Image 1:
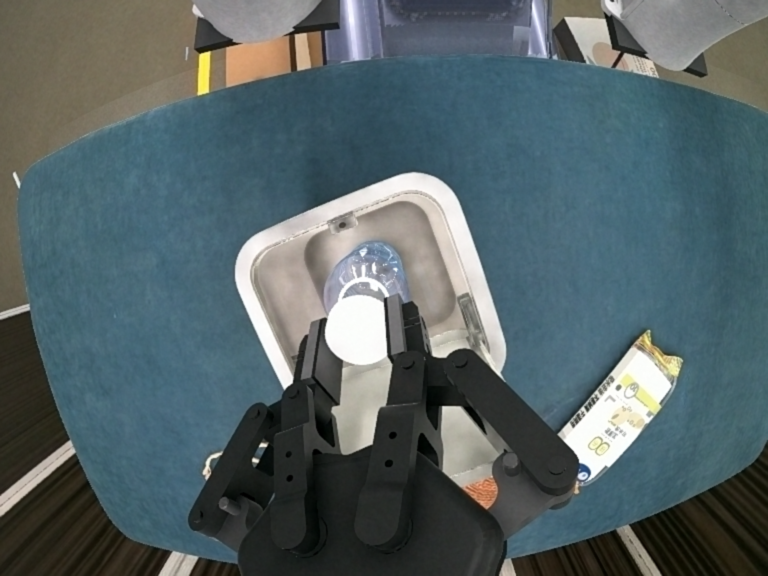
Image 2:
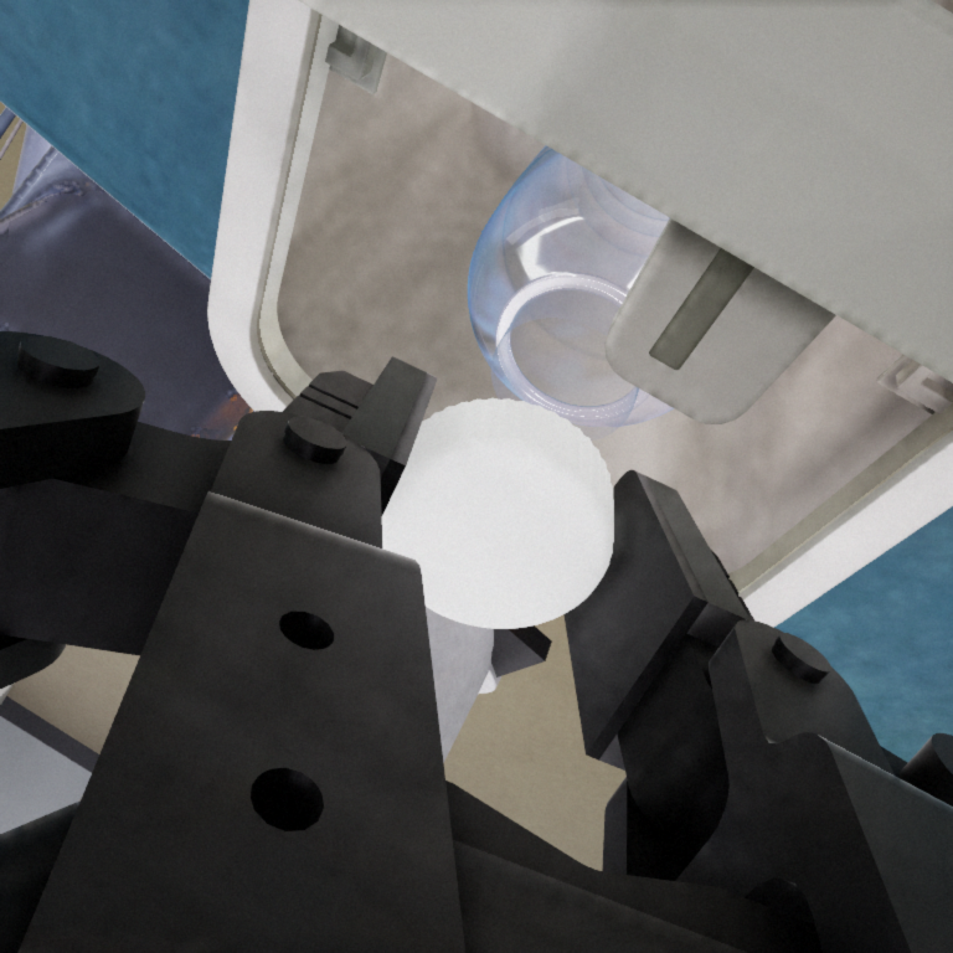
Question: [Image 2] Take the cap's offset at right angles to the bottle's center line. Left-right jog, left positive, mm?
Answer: -1 mm

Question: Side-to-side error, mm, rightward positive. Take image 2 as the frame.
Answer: -1 mm

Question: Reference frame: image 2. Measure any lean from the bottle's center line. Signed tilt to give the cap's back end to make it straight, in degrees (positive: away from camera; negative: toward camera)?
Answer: +14°

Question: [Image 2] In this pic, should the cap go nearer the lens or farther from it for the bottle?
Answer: Farther

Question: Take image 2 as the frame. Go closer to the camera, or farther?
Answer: Farther.

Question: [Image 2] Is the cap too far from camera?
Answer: No

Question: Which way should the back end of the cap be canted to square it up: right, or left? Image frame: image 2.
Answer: It should be canted left.
